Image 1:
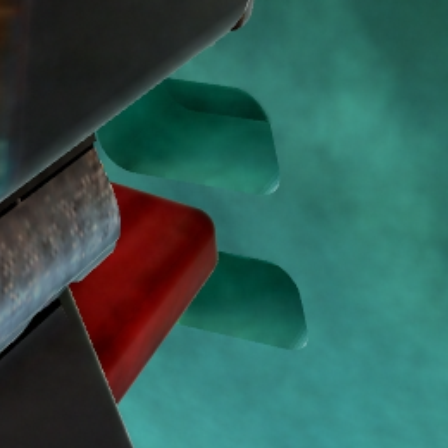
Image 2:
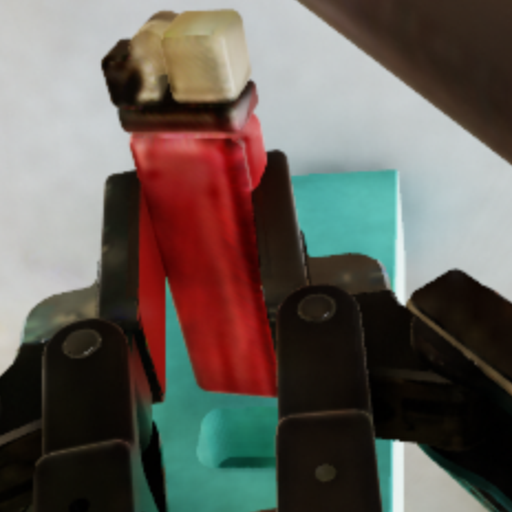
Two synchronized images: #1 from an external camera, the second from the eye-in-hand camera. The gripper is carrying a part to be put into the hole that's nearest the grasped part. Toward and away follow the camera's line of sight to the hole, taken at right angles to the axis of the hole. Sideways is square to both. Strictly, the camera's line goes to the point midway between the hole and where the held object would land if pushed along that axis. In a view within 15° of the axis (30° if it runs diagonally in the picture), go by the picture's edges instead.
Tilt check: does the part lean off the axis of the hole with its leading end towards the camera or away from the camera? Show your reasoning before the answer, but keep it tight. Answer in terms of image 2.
If it were straight, the part would be seen about 45° from end-on
It's seen about 49° from end-on
Its back end leans 49 - 45 = 4° away from the camera, so its leading end points towards the camera
So: towards
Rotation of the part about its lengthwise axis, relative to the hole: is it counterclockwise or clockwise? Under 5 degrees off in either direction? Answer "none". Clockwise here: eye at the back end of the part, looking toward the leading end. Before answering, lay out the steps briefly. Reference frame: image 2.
Across its leading end, its midline runs from (203, 380) to (299, 388)
Matched to the hole, that would run from (201, 386) to (301, 382)
So it's rolled about 10° clockwise
So: clockwise
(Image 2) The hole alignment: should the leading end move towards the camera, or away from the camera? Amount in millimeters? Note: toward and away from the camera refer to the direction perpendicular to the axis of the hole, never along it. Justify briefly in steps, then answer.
Image 2: leading end at (251, 384), hole at (264, 436)
Image 1: leading end at (146, 210), hole at (180, 131)
Let g be the gap along the axis, d the offset away from image 2's camera, and s the offset to the right in image 2
s ≈ -0.3 mm
In image 2 it looks 10.8 mm out along the axis: 0.67 g + 0.74 d = 10.8
In image 1 it looks 3.8 mm across the axis (right is positive): 0.88 d - 0.47 s = 3.8
Solving: g = 11.5 mm, d = 4.2 mm
So: 4.2 mm towards
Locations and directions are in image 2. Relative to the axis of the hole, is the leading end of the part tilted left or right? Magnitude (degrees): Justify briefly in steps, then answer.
Leading end at (251, 384)
50 mm back along its center line: (199, 171)
If it were straight, that would be at (204, 180)
The difference has a component of 3.0 px left
At about 5.85 px/mm, that's 3.0 / 5.85 = 0.5 mm
Its back end leans asin(0.5 / 50) = 1° that way, so its leading end points right
So: 1 degree right
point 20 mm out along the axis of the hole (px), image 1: (88, 225)
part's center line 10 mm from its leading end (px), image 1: (102, 266)
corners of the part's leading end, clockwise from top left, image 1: (68, 160), (221, 206), (224, 259), (77, 214)
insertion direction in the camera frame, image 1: [0.36, -0.49, 0.79]
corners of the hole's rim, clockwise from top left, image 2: (205, 408), (333, 405), (329, 467), (192, 468)
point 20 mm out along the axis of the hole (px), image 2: (249, 368)
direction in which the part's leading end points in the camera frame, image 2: [0.16, 0.80, 0.58]
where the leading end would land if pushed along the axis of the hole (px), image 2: (259, 422)
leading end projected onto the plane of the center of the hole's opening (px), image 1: (195, 157)
